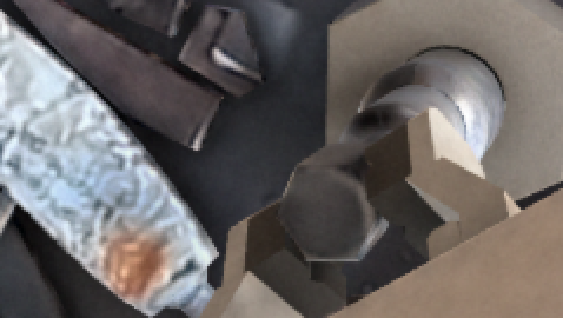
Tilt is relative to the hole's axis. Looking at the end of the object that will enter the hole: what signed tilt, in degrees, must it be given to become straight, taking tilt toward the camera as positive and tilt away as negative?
3°
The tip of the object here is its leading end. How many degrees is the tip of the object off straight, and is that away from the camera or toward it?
3°, away from the camera
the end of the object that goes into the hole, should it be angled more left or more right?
left
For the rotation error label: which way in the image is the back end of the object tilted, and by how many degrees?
Left, 7°
